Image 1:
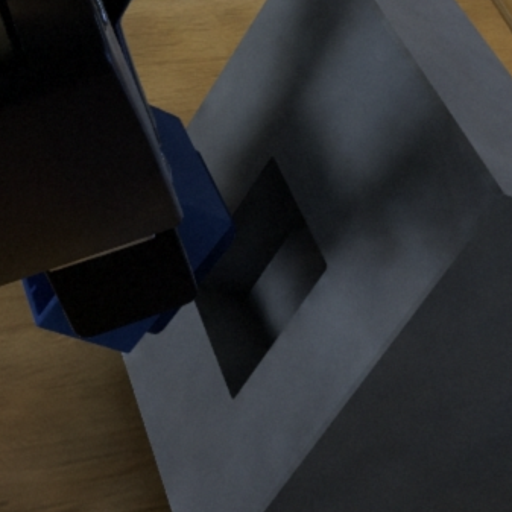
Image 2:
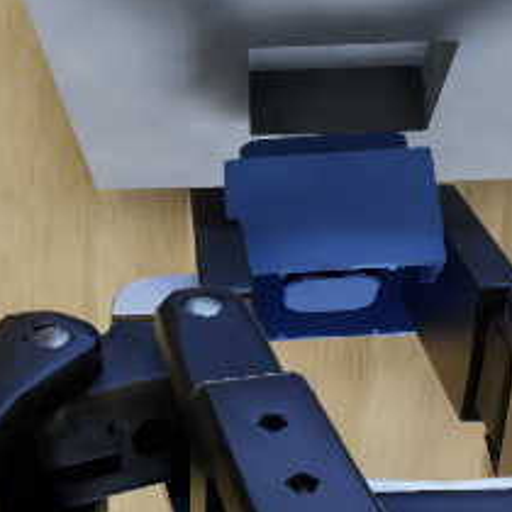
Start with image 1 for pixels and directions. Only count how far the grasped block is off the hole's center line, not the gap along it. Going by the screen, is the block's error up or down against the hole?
The error is up on the screen.
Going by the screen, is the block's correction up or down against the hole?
The correction is down on the screen.
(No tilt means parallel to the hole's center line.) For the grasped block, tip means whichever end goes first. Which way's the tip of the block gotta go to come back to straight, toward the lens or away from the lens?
Toward
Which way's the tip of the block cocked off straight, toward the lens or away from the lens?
Away
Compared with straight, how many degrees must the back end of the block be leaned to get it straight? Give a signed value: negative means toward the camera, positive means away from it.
+5°
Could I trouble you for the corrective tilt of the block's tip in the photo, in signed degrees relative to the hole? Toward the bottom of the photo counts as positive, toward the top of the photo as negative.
-4°
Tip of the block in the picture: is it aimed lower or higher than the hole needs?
lower
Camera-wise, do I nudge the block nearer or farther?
nearer
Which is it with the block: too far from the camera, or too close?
Too far from the camera, 4 mm.
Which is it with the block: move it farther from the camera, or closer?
Move it closer to the camera, 4 mm.
